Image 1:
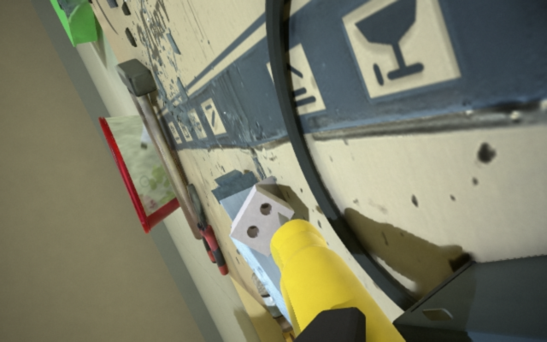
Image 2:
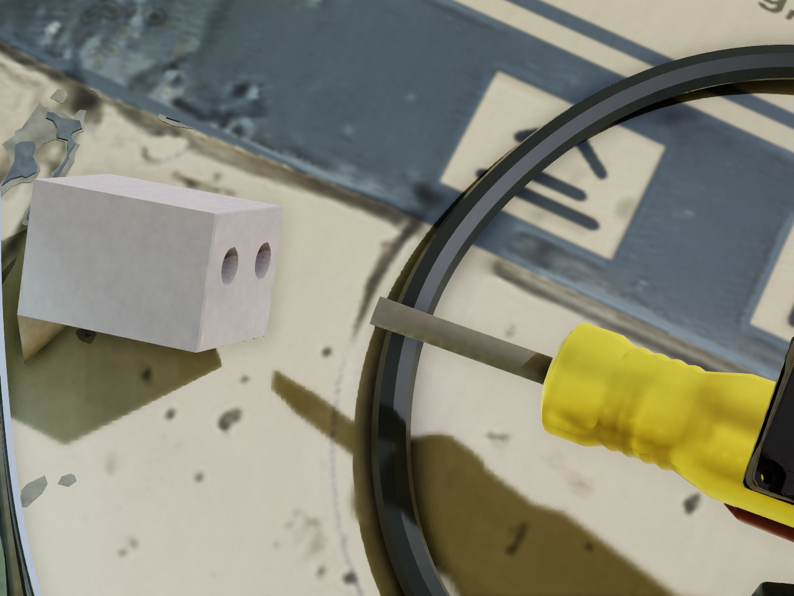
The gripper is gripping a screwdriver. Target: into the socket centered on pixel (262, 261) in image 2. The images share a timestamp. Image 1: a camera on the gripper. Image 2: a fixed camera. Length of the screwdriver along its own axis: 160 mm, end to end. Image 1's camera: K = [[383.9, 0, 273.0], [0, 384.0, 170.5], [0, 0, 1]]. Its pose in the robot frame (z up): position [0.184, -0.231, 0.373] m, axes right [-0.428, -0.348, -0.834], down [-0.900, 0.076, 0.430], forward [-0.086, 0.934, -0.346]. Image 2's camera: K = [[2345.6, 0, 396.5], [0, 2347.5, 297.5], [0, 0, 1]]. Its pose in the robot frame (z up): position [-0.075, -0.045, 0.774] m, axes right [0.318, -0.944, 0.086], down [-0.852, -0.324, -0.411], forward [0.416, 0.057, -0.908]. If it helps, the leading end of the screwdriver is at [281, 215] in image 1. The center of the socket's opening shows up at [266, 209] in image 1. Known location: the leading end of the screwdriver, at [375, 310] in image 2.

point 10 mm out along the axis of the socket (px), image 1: [267, 211]
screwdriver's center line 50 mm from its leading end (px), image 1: [297, 246]
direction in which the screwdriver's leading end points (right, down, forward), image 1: [-0.14, -0.19, 0.97]
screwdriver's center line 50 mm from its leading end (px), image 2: [577, 381]
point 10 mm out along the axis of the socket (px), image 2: [303, 269]
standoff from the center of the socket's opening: 27 mm
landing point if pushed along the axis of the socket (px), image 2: [266, 288]
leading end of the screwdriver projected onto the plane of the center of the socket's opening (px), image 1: [277, 208]
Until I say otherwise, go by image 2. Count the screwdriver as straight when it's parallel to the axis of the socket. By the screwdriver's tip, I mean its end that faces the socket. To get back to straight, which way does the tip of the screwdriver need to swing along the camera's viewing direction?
Toward the camera
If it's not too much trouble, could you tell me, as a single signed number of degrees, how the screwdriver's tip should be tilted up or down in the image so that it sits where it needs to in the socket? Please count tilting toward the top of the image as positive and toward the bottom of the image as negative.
-7°
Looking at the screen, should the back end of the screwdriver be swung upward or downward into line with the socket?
upward
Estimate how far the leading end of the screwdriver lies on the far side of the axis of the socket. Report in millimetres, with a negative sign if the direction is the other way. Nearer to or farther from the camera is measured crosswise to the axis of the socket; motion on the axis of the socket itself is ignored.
5
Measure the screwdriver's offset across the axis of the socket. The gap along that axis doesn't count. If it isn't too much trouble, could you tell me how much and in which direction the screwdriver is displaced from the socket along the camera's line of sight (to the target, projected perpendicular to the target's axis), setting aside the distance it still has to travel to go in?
5 mm away from the camera
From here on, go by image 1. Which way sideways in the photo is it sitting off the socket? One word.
right
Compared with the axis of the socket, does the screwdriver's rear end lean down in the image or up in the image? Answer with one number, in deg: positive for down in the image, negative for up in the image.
7
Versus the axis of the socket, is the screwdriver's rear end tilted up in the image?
no
